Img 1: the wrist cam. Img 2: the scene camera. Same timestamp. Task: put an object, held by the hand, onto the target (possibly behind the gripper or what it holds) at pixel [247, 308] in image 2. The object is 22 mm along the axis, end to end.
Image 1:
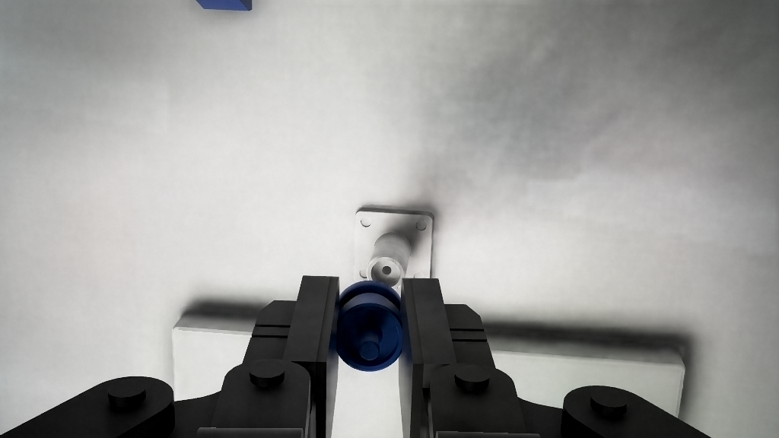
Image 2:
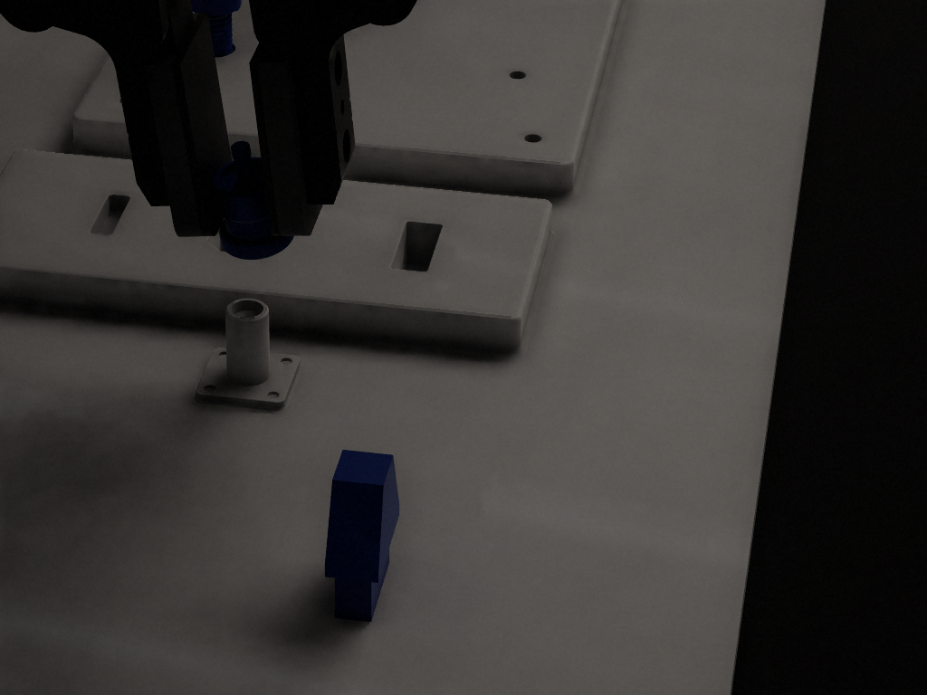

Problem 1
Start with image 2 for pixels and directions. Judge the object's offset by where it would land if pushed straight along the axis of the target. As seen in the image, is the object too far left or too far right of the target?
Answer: Too far right

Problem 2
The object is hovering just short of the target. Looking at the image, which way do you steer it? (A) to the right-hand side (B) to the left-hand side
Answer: B

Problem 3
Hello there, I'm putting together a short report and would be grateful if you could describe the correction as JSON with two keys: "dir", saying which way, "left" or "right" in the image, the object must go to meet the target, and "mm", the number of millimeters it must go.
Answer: {"dir": "left", "mm": 2.3}

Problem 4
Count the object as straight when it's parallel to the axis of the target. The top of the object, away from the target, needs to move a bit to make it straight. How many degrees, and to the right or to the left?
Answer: 8.3° to the right

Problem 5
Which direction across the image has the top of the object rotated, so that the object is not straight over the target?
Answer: Left

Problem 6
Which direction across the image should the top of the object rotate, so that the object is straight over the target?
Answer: Right

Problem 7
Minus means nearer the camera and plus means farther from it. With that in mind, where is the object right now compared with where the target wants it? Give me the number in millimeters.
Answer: +2.8 mm

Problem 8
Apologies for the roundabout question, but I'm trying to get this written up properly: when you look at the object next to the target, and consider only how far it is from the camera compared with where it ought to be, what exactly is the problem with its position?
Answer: It's too far from the camera

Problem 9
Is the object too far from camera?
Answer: Yes

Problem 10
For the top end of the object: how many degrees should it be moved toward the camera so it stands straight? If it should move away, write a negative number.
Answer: -5.8°

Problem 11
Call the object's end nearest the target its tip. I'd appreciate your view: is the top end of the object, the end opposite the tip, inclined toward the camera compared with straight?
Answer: Yes
